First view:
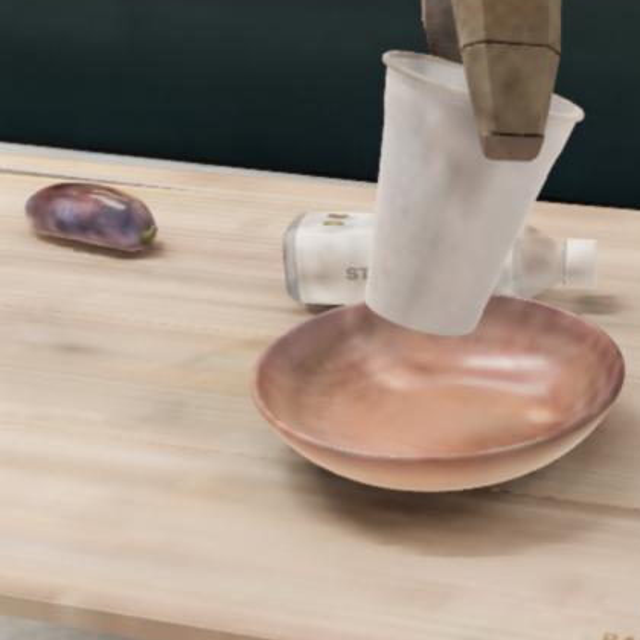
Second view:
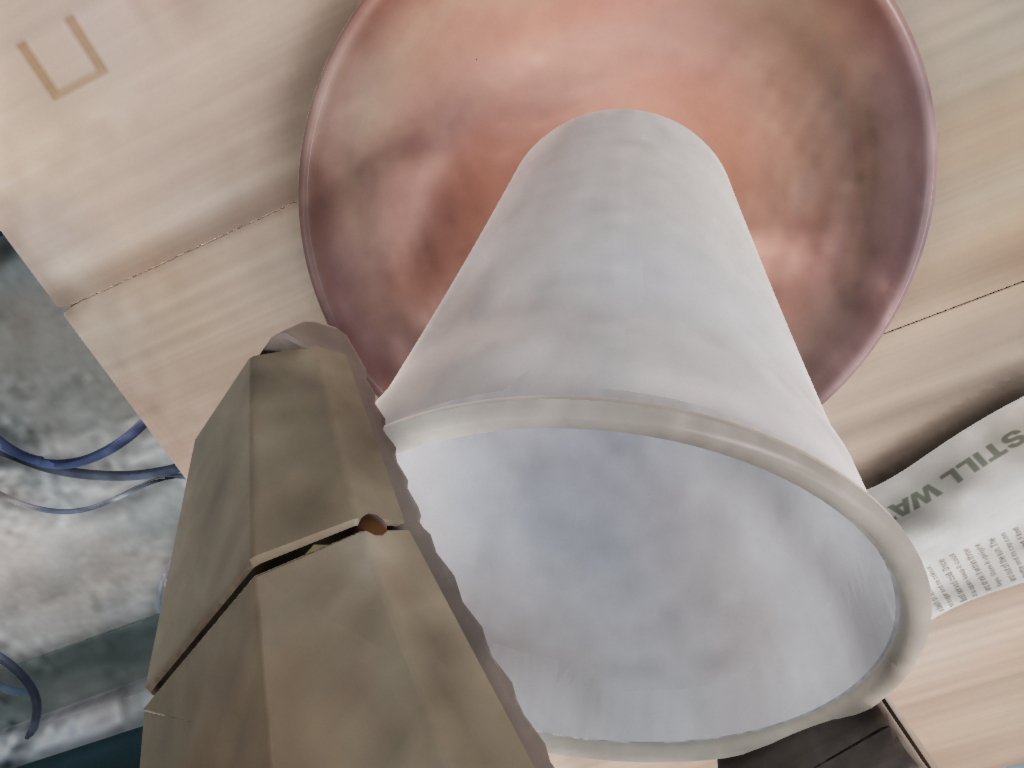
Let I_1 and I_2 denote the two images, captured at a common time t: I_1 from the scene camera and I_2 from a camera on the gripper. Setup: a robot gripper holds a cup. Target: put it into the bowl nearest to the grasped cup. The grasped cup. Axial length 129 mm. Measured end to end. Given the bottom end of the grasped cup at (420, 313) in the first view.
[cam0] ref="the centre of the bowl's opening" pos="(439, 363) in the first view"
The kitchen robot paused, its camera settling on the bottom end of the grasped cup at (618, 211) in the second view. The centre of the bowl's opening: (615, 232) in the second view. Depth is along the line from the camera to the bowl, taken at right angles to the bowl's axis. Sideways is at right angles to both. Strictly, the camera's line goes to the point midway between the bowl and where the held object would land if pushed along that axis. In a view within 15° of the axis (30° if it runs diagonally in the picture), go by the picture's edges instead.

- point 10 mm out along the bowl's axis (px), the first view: (439, 347)
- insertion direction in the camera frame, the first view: [-0.01, 0.90, 0.44]
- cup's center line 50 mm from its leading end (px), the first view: (444, 226)
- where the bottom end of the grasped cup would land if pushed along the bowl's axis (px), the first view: (423, 377)
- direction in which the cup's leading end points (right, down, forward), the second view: [0.14, -0.69, 0.71]
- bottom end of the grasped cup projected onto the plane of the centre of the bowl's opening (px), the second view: (603, 177)
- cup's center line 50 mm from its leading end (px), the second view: (609, 327)
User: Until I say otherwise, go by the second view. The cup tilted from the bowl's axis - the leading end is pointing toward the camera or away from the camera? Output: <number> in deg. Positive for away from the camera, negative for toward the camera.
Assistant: -12
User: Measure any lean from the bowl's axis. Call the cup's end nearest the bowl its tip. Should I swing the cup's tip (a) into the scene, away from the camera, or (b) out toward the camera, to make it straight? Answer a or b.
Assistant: a
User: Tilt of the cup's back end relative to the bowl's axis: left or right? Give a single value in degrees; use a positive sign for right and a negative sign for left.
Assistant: -14
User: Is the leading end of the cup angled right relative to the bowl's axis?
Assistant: yes
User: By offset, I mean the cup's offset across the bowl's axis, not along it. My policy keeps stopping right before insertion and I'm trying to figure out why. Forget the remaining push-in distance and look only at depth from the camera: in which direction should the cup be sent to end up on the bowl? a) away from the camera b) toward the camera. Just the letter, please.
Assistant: a
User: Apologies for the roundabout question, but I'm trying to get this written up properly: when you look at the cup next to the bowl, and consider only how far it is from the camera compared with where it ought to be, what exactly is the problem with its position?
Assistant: It's too close to the camera
